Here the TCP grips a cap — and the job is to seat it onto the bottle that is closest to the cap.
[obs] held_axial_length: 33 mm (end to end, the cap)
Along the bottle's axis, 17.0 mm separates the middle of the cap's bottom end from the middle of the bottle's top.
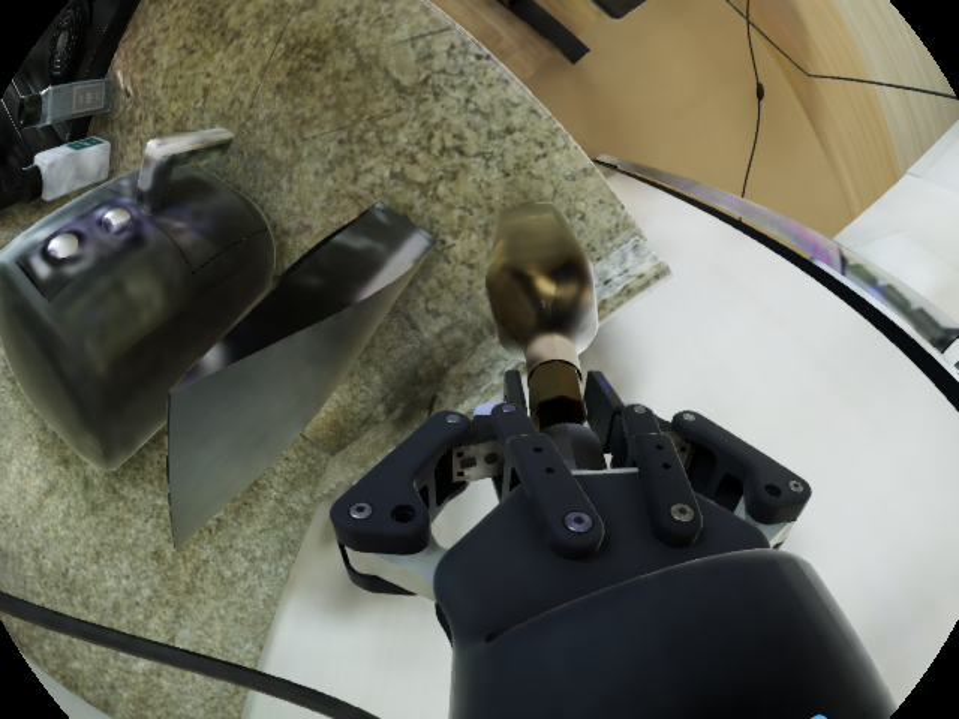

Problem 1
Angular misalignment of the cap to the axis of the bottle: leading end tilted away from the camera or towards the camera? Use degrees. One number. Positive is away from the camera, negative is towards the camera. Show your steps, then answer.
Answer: Leading end at x=561, y=449
10 mm back along its center line: x=565, y=468
If it were straight, that would be at x=563, y=468
The difference has a component of 0.2 px towards the camera
At about 1.63 px/mm, that's 0.2 / 1.63 = 0.1 mm
Its tail end leans asin(0.1 / 10) = 1° that way, so its leading end points away from the camera
=> 1
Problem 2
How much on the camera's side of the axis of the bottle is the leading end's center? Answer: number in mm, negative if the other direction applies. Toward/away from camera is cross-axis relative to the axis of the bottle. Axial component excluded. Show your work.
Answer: Leading end at x=561, y=449, bottle at x=559, y=418
Gap along the axis ≈ 17.0 mm
Pushed straight on, it lands at x=558, y=420
Its miss has a component of 2.8 px away from the camera
Scale that way ≈ 1.67 px/mm
Offset = 2.8 / 1.67 = 1.7 mm
=> -1.7
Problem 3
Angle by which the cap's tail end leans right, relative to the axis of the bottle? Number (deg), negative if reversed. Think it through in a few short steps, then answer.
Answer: Leading end at x=561, y=449
10 mm back along its center line: x=565, y=468
If it were straight, that would be at x=563, y=468
The difference has a component of 1.7 px right
At about 2.61 px/mm, that's 1.7 / 2.61 = 0.7 mm
Its tail end leans asin(0.7 / 10) = 4° that way, so its leading end points left
=> 4
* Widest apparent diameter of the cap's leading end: 76 px
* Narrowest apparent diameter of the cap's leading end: 51 px
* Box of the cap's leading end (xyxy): [523, 421, 599, 474]
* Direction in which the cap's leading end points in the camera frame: [0.02, -0.54, 0.84]
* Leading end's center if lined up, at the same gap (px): x=562, y=446
